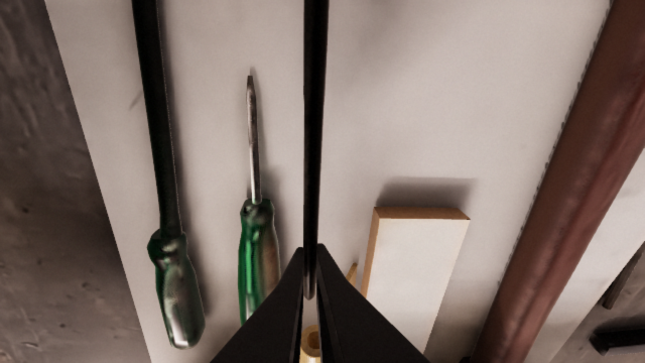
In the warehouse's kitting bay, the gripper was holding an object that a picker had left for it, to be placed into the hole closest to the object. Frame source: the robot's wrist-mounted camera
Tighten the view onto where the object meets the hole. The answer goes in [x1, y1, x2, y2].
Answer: [250, 213, 400, 363]
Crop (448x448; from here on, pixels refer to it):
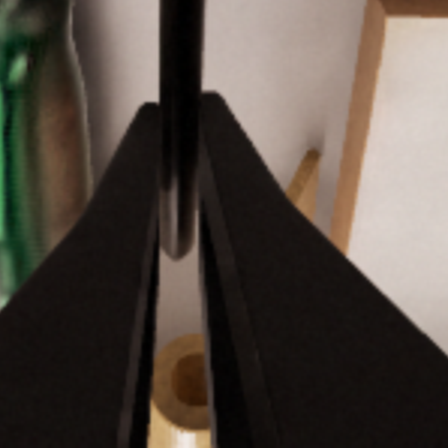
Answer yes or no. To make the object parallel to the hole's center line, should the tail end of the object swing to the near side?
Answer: no
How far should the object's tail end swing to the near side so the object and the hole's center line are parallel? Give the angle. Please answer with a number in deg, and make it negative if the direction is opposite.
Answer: -6
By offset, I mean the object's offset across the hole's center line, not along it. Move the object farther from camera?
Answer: No
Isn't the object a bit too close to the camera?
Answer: No
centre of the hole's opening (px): x=197, y=378
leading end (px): x=176, y=257
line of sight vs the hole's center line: 34 deg
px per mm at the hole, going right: 5.6
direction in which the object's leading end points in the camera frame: [-0.04, 0.87, 0.48]
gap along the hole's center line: 22 mm
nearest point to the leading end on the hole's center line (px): x=200, y=292
